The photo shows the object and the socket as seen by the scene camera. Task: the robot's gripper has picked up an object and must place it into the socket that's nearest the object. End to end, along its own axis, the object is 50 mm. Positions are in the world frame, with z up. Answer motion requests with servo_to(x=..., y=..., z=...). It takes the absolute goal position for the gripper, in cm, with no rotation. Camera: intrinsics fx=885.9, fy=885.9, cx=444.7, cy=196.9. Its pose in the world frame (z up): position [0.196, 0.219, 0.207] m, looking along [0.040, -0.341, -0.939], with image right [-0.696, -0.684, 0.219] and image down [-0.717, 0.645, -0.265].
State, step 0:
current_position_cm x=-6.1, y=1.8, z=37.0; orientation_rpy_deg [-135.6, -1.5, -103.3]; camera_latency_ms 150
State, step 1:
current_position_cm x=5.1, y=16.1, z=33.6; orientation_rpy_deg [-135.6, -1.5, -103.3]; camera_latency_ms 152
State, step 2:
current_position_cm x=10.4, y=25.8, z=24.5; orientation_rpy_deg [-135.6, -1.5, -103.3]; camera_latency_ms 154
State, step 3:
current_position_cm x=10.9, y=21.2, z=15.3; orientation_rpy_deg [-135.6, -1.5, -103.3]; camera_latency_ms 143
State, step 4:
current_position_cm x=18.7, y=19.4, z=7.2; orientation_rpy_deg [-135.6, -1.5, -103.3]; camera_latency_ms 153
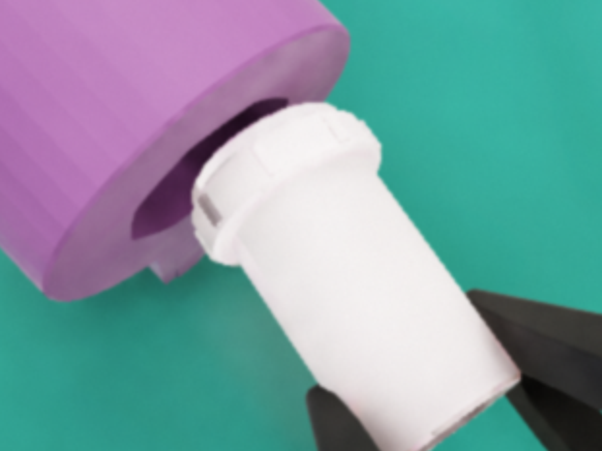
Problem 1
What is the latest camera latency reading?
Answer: 153 ms
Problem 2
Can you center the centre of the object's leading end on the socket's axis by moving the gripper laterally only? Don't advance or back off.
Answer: servo_to(x=18.7, y=20.1, z=7.2)
